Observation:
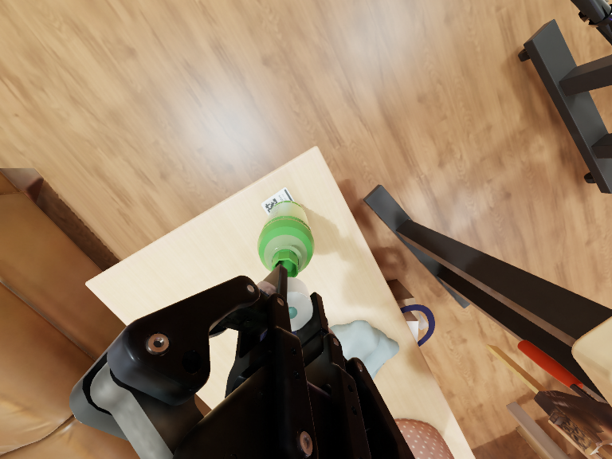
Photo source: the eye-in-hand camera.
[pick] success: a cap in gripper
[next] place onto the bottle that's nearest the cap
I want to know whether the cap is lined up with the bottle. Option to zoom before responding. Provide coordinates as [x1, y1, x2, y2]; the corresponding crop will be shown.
[250, 250, 350, 350]
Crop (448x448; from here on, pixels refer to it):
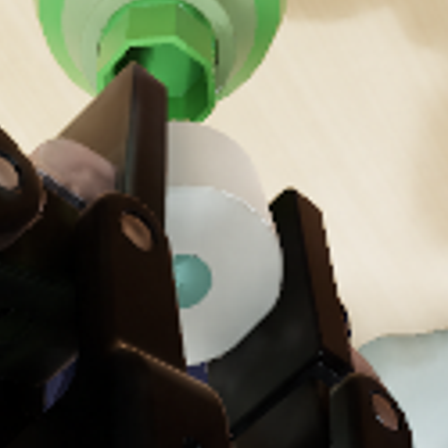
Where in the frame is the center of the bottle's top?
(156, 91)
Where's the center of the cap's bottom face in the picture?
(170, 201)
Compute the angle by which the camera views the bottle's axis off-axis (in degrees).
27°
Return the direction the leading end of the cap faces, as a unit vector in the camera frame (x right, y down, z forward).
[-0.15, -0.26, 0.95]
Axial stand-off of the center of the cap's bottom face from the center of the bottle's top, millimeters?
35.3 mm
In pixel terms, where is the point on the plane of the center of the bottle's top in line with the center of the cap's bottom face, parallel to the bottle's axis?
(172, 99)
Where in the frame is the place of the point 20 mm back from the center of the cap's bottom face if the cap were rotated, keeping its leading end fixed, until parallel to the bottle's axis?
(169, 281)
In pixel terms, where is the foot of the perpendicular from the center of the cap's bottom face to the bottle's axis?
(151, 192)
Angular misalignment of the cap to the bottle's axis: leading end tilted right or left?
Left
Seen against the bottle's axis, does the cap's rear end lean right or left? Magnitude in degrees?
Right, 5°
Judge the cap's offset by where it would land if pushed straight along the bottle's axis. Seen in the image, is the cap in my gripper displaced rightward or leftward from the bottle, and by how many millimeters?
Rightward, 3.1 mm
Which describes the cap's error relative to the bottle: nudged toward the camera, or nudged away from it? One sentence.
It's nudged away from the camera.
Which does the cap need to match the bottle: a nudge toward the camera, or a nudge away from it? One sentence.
It needs a nudge toward the camera.
